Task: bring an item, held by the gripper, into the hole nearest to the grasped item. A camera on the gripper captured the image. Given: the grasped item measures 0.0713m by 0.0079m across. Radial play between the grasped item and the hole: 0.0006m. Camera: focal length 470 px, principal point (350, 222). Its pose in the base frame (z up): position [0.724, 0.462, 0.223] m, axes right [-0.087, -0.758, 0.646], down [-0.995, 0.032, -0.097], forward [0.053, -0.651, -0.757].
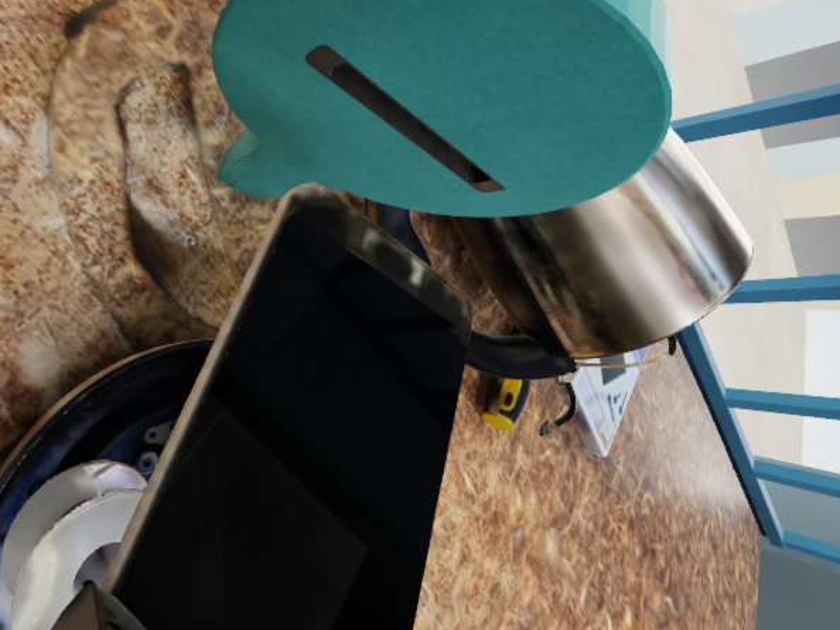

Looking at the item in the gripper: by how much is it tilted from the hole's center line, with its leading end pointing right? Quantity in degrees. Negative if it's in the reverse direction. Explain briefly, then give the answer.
Leading end at (393, 245)
50 mm back along its center line: (337, 427)
If it were straight, that would be at (351, 432)
The difference has a component of 14.5 px left
At about 4.17 px/mm, that's 14.5 / 4.17 = 3.5 mm
Its rear end leans asin(3.5 / 50) = 4° that way, so its leading end points right
So: 4

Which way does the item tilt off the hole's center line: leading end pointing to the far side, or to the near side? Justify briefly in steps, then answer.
If it were straight, the item would be seen about 73° from end-on
It's seen about 62° from end-on
Its rear end leans 73 - 62 = 11° to the near side, so its leading end points to the far side
So: Far side

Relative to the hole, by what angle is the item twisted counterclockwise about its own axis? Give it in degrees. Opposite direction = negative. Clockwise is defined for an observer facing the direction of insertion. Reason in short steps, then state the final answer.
Across its leading end, its midline runs from (308, 180) to (462, 297)
Matched to the hole, that would run from (312, 178) to (457, 297)
So it's rolled about 3° counterclockwise
So: 3

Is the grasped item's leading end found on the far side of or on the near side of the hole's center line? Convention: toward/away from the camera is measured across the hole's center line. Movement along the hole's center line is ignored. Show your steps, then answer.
Leading end at (393, 245), hole at (418, 132)
Gap along the axis ≈ 40.5 mm
Pushed straight in, it lands at (421, 124)
Its miss has a component of 9.2 px to the near side
Scale that way ≈ 1.7 px/mm
Offset = 9.2 / 1.7 = 5.4 mm
So: Near side

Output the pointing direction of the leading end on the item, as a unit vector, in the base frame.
[0.82, -0.57, -0.09]

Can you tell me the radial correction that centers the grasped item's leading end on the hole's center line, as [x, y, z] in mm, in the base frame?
[-1.5, -3.1, -4.2]

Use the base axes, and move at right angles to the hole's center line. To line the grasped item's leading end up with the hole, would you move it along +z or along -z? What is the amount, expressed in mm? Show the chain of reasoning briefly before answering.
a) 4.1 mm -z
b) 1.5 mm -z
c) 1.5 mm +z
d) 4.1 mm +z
Move right ≈ -0.3 mm, along [-0.31, -0.66, 0.68]
Move to the far side ≈ 5.4 mm, along [-0.29, -0.62, -0.73]
z: -0.3 × 0.68 + 5.4 × -0.73 = -4.1 mm
So: a

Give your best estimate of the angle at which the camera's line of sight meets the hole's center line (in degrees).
59 degrees

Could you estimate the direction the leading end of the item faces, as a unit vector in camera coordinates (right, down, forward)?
[0.31, -0.82, 0.48]

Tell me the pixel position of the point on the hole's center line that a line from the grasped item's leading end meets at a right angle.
(391, 250)

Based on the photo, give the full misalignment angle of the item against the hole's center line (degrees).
11 degrees
